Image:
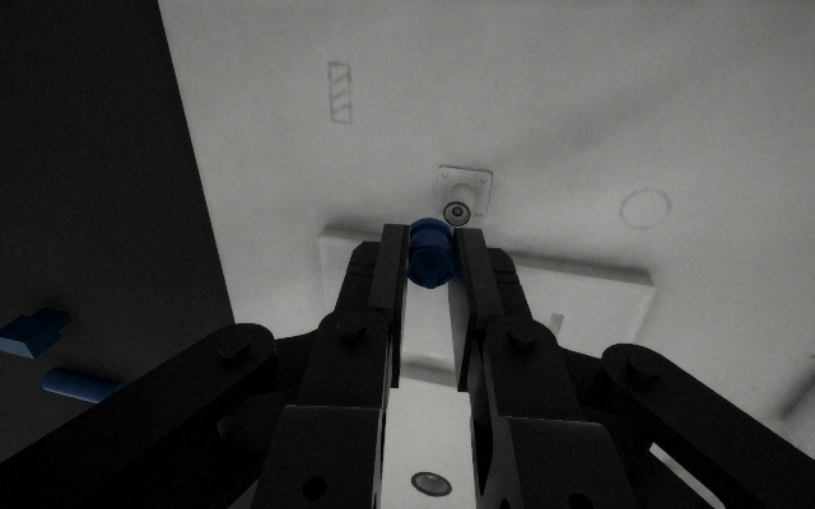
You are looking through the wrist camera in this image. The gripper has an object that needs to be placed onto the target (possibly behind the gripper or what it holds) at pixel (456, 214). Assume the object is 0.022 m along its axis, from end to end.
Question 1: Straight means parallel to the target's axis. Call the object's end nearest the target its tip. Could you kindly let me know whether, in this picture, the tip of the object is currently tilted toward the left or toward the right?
The tip is tilted toward the left.

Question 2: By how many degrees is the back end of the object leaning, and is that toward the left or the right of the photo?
10°, toward the right.

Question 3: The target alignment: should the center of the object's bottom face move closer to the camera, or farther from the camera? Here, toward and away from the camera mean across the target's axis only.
Closer

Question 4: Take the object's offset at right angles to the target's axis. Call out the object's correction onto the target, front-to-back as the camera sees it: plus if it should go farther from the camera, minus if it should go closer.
-5.4 mm

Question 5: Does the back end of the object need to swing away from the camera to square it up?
Yes

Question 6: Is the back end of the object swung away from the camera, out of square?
No

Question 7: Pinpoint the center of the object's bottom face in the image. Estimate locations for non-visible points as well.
[428, 239]

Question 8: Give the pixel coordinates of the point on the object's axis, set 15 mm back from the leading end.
[429, 267]

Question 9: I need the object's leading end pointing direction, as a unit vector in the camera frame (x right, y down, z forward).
[0.04, -0.52, 0.85]

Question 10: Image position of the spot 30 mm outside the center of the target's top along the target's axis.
[441, 268]

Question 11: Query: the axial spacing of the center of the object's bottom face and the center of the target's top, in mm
9.7

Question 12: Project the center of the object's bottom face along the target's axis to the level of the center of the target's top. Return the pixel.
[434, 224]

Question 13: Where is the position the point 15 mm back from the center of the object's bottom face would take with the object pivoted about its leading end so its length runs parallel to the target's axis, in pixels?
[418, 267]
